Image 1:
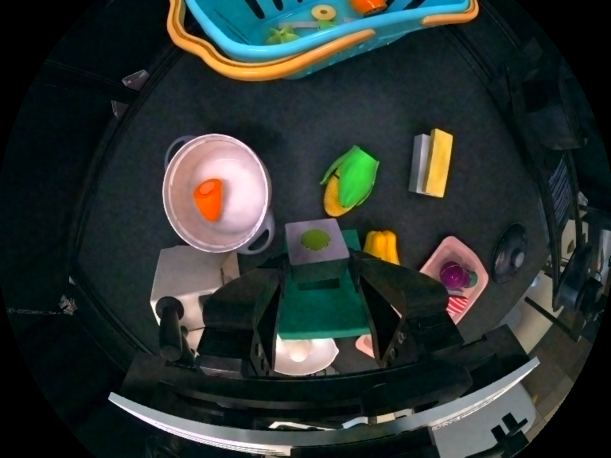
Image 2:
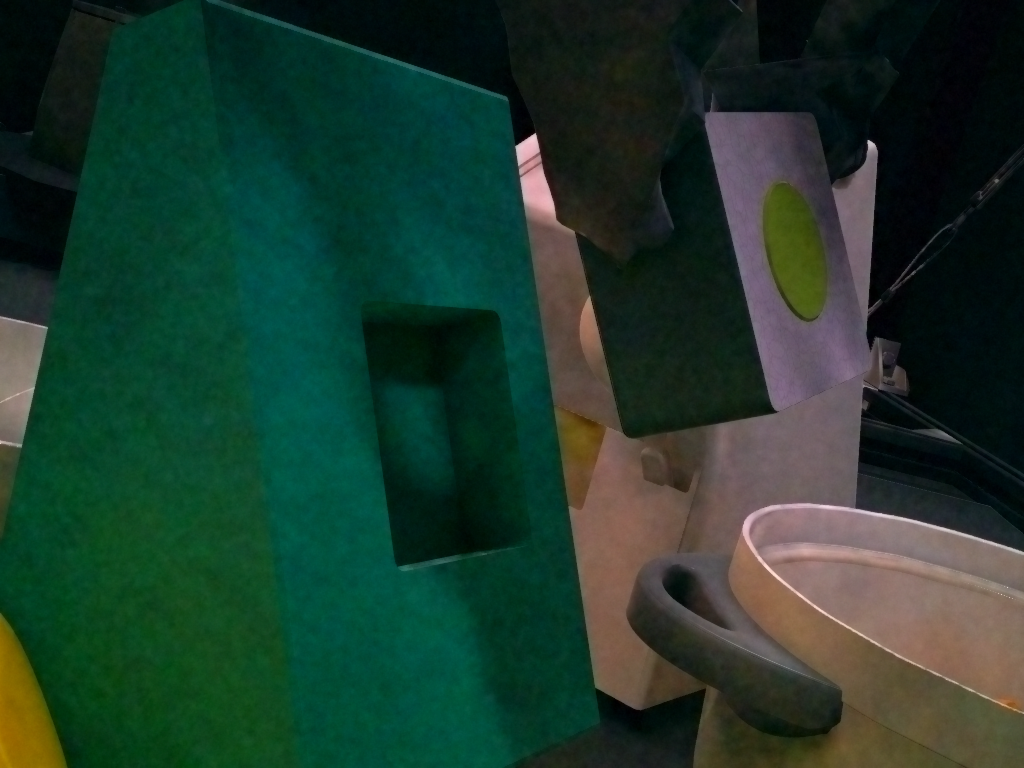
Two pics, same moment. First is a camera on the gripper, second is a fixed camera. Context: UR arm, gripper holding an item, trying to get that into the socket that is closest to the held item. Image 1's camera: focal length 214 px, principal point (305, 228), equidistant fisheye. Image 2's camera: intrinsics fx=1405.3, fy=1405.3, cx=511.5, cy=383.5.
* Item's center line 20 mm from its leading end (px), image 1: (315, 240)
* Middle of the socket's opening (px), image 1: (318, 271)
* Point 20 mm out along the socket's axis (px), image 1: (317, 256)
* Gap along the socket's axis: 35 mm
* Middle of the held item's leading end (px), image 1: (314, 259)

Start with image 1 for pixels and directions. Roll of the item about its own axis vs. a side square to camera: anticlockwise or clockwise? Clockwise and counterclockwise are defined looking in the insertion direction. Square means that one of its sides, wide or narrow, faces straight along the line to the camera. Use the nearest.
Anticlockwise

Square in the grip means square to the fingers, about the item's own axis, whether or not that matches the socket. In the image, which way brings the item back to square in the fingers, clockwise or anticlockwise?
clockwise
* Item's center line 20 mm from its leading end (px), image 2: (787, 253)
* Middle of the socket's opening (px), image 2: (452, 430)
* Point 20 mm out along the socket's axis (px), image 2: (569, 409)

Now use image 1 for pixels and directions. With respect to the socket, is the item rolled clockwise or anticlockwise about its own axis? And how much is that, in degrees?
Anticlockwise, 8°

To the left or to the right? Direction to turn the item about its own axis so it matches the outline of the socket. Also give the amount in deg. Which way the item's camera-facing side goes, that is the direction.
Left, 8°

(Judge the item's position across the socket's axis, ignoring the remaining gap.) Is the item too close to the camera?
Yes.

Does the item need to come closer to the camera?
No.
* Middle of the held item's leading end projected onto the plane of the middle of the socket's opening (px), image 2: (444, 332)
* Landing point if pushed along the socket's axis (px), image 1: (317, 285)
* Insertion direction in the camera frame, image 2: [-0.85, 0.16, 0.50]
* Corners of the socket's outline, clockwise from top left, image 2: (358, 299), (499, 310), (533, 544), (396, 572)

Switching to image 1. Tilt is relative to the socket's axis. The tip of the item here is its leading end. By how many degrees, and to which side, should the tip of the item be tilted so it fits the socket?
4° to the right

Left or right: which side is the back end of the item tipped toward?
Right

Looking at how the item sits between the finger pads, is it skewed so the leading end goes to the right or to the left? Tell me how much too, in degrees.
0°
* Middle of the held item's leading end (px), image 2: (654, 286)

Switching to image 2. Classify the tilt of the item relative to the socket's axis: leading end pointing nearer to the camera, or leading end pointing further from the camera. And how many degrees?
Further, 4°

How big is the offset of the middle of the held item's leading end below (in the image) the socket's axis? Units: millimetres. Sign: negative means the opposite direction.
-15

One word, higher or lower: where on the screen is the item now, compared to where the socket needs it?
higher
